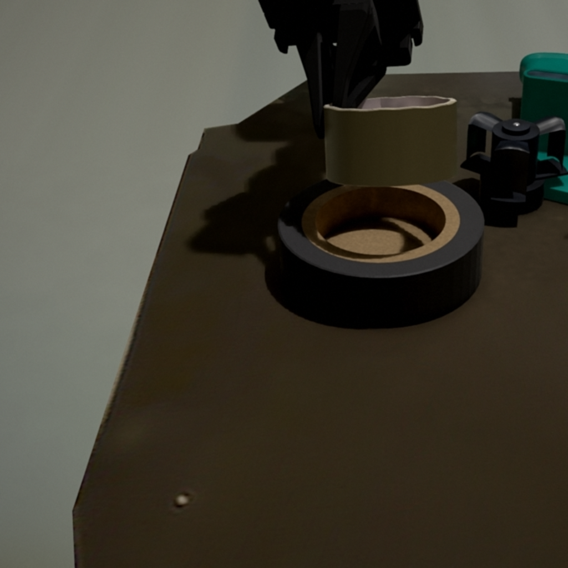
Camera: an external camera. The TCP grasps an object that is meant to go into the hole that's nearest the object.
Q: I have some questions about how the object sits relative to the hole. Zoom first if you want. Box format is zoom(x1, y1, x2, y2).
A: zoom(230, 40, 510, 320)
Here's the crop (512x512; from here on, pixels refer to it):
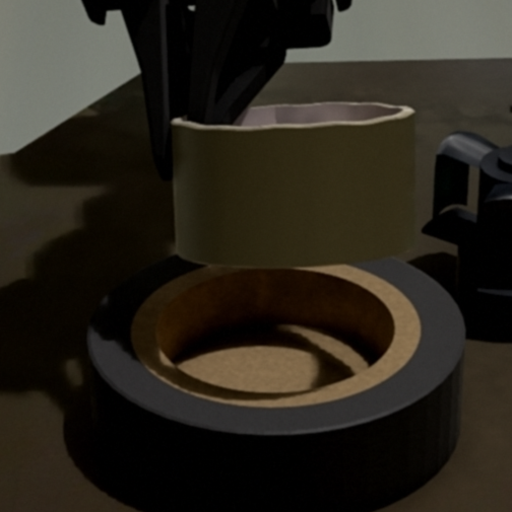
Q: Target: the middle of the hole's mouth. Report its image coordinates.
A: (274, 327)
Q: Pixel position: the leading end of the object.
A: (295, 248)
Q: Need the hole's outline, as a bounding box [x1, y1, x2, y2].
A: [155, 268, 394, 392]
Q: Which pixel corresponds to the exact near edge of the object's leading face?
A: (295, 268)
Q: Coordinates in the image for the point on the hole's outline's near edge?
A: (274, 392)
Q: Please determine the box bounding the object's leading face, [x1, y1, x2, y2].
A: [176, 230, 416, 268]
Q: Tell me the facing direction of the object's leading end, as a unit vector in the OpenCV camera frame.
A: [0.05, 0.97, 0.25]
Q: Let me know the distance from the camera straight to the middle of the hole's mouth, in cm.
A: 71.8 cm
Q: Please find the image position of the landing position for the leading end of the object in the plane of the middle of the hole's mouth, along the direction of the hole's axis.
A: (295, 339)
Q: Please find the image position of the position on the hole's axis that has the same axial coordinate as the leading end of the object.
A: (273, 236)
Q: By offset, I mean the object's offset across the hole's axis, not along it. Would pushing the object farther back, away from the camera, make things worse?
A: No
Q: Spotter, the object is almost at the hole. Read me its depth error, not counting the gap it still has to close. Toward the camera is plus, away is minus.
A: +9 mm
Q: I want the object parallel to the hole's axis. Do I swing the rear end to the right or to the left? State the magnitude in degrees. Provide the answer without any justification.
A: right, 1 degree
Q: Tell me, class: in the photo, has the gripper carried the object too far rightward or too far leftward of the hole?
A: It has carried it too far rightward.
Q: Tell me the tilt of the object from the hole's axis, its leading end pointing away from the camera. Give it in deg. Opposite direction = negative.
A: -20
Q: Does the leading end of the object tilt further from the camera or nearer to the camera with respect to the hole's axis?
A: nearer
